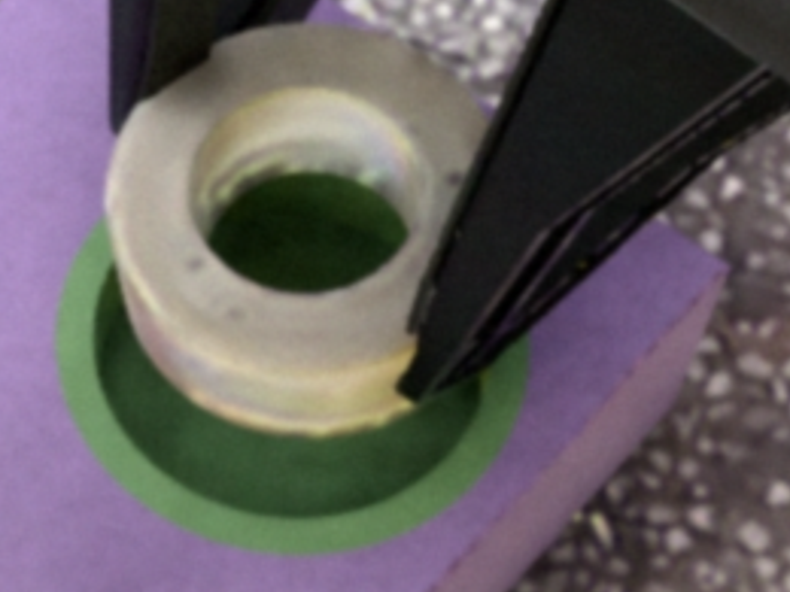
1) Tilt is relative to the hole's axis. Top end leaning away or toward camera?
toward
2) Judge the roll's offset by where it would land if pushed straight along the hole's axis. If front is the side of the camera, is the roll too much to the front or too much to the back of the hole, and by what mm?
Too much to the back, 7.0 mm.
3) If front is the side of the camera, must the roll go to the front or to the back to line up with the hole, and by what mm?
To the front, 7.0 mm.
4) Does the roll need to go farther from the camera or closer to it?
Closer to the camera, by 7.0 mm.
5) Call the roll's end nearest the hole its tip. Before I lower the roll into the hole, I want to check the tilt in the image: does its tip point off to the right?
Yes
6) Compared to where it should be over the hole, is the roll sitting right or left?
right
